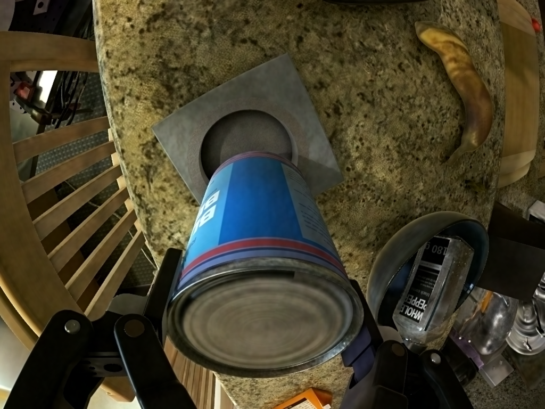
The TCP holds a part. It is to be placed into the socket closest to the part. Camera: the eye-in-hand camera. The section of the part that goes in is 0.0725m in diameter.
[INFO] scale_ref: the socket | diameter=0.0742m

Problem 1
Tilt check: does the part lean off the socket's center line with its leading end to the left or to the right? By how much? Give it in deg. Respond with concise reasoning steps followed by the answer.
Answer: Leading end at (257, 198)
50 mm back along its center line: (259, 239)
If it were straight, that would be at (269, 232)
The difference has a component of 11.7 px to the left
At about 1.83 px/mm, that's 11.7 / 1.83 = 6.4 mm
Its tail end leans asin(6.4 / 50) = 7° that way, so its leading end points to the right
Answer: Right, 7°

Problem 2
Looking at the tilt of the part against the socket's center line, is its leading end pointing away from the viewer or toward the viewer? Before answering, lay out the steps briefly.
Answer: Leading end at (257, 198)
50 mm back along its center line: (259, 239)
If it were straight, that would be at (269, 232)
The difference has a component of 4.3 px away from the viewer
At about 1.57 px/mm, that's 4.3 / 1.57 = 2.7 mm
Its tail end leans asin(2.7 / 50) = 3° that way, so its leading end points toward the viewer
Answer: Toward

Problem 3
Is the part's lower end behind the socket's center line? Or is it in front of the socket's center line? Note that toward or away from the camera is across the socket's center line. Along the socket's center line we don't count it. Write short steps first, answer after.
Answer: Leading end at (257, 198), socket at (249, 159)
Gap along the axis ≈ 15.2 mm
Pushed straight in, it lands at (255, 191)
Its miss has a component of 31.5 px away from the viewer
Scale that way ≈ 1.27 px/mm
Offset = 31.5 / 1.27 = 24.8 mm
Answer: Behind
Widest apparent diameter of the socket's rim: 100 px
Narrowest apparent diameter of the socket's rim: 96 px
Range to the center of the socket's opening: 19.4 cm
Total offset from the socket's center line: 25.2 mm
